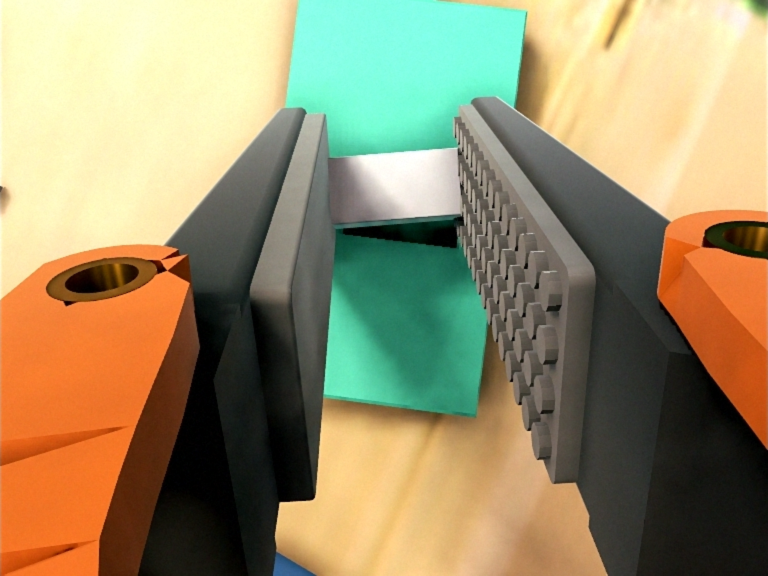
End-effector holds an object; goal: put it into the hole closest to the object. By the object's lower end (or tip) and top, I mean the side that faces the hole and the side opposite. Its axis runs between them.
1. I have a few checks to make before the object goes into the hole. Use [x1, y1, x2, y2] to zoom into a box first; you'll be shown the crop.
[260, 80, 530, 350]
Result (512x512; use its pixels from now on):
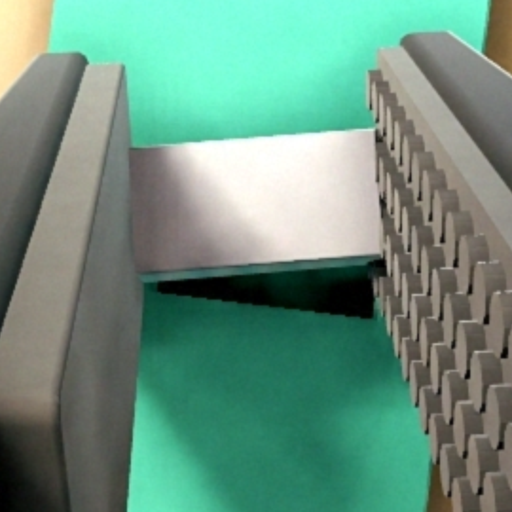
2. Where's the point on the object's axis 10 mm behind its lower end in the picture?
x=253, y=204
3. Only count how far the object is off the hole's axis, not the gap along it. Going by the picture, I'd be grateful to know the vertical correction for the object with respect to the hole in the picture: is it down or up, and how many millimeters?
Down, 2.1 mm
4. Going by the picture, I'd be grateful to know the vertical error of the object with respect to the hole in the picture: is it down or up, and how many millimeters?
Up, 2.1 mm
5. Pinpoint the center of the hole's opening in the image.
x=269, y=246
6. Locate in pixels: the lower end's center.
x=249, y=216
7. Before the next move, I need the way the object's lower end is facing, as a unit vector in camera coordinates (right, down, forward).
[-0.02, -0.04, 1.00]
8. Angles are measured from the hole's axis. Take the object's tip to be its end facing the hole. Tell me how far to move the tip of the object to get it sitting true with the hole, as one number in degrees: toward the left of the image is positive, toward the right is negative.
-3°
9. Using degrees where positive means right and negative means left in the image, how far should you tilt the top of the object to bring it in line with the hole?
-3°
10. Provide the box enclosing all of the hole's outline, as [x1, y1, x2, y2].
[148, 172, 391, 319]
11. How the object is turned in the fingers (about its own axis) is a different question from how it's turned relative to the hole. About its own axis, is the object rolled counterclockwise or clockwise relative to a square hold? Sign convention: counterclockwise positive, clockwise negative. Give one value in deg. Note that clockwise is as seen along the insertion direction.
+1
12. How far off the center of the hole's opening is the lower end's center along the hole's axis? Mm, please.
Hard to tell when looking along the axis: roughly 0 to 12 mm. A look from the side would help.
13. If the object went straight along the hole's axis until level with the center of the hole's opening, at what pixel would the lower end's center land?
x=251, y=222
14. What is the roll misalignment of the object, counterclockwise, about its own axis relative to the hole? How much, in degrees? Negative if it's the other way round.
+12
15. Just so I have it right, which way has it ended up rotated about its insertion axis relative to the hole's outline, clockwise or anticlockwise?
Anticlockwise
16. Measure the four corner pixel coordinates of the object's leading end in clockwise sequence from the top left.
x=130, y=167, x=359, y=149, x=368, y=264, x=140, y=282
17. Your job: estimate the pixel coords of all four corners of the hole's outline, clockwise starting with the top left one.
x=162, y=172, x=391, y=200, x=376, y=319, x=148, y=291
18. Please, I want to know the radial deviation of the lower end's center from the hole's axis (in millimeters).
2.7
